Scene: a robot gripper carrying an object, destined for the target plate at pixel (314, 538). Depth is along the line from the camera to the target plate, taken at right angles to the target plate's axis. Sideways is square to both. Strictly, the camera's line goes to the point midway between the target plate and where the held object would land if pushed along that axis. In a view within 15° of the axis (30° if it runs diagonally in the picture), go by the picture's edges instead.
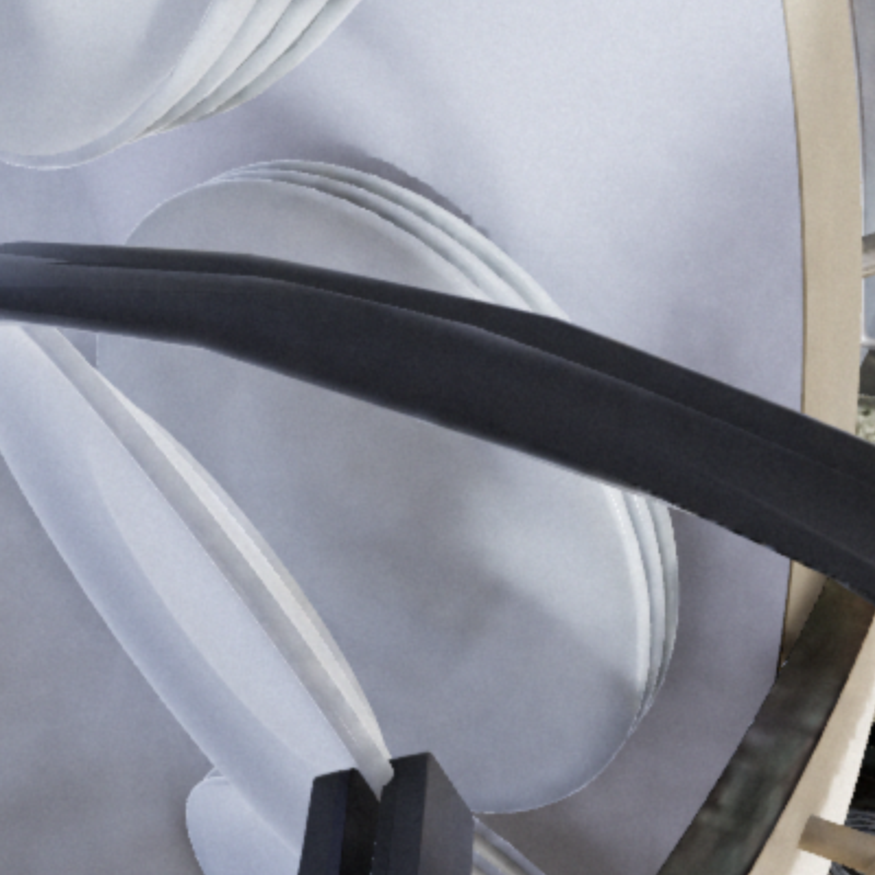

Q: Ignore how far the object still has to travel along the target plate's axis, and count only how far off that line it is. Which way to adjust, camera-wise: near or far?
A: Far.
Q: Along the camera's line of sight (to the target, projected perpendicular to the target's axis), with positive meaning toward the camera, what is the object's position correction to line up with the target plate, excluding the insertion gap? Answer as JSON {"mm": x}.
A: {"mm": -15.0}
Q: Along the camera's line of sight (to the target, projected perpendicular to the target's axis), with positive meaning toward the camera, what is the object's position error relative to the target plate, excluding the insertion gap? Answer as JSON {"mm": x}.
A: {"mm": 15.0}
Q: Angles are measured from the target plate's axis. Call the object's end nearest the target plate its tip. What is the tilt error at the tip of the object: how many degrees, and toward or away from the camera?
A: 14° toward the camera
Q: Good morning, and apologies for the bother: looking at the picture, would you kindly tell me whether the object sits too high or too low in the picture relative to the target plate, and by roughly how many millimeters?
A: Too high, by 1.1 mm
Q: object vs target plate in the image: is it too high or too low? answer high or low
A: high
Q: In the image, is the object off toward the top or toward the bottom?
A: Top
